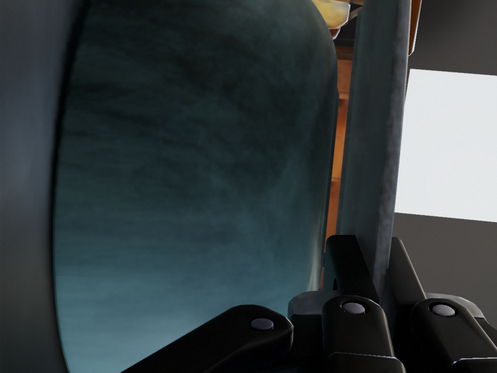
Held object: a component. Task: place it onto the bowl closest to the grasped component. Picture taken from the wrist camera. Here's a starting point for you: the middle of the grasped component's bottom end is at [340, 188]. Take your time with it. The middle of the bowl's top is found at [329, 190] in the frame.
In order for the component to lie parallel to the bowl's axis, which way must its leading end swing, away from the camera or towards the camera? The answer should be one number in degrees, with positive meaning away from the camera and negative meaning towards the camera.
-1
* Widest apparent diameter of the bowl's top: 207 px
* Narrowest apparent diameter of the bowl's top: 2 px
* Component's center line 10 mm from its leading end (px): [367, 190]
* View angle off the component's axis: 90°
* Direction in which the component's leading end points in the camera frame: [-0.99, -0.10, 0.10]
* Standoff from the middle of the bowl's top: 4.0 mm
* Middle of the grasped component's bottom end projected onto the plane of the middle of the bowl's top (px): [330, 187]
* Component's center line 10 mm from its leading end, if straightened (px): [367, 190]
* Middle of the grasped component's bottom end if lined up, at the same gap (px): [340, 191]
